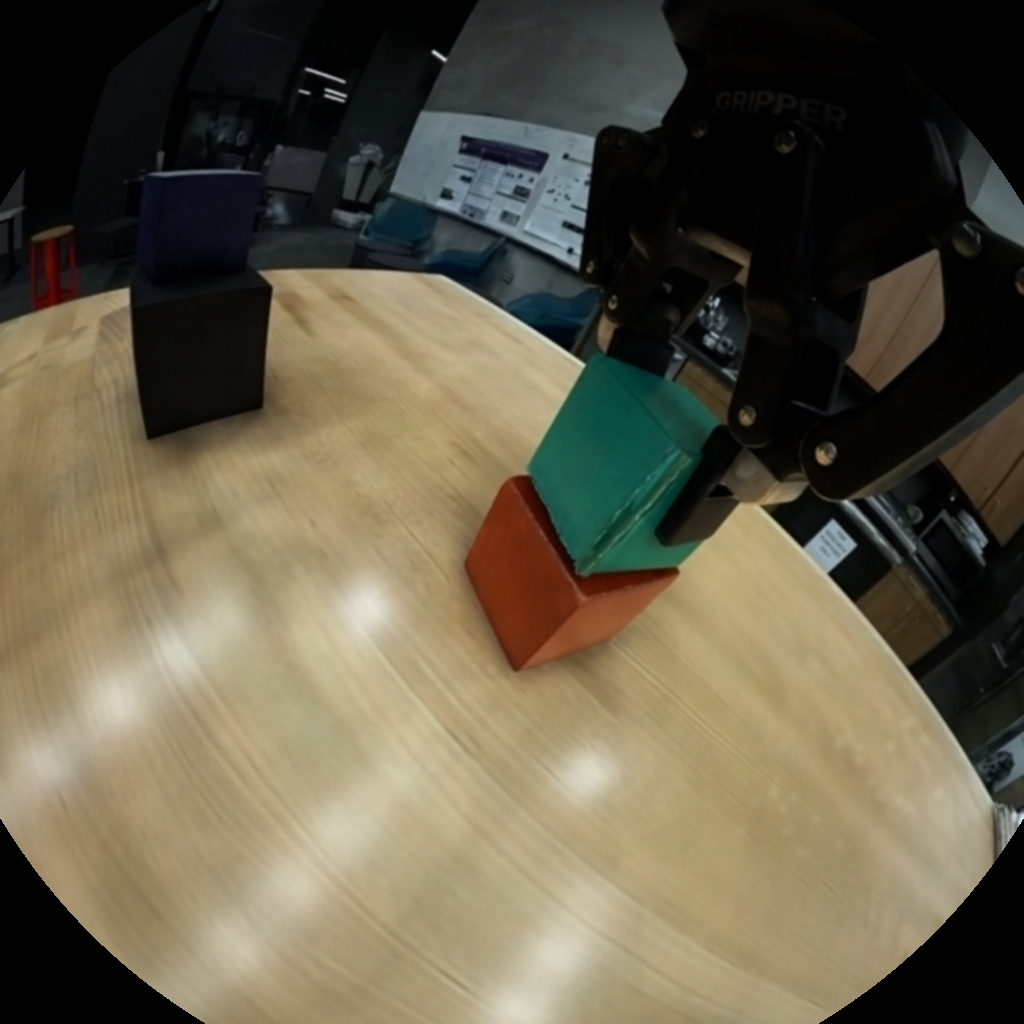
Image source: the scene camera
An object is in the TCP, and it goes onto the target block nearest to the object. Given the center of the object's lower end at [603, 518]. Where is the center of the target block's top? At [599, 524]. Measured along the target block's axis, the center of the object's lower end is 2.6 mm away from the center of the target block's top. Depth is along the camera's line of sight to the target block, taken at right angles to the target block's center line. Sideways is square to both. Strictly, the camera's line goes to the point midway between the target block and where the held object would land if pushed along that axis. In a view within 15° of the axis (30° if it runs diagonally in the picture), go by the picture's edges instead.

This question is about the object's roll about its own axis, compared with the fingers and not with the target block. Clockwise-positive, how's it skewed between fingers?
-2°

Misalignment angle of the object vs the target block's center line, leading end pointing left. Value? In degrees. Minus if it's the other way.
+1

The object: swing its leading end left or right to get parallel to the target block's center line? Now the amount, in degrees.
1 degree right

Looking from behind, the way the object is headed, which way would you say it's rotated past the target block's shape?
Clockwise.

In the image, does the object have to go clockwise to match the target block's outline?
No.

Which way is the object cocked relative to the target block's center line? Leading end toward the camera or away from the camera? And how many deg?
1 degree toward

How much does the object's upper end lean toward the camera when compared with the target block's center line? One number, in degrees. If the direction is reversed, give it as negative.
-1
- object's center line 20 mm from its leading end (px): [636, 474]
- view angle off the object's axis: 58 degrees
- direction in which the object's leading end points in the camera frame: [-0.39, 0.68, 0.62]
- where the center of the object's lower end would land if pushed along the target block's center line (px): [599, 523]
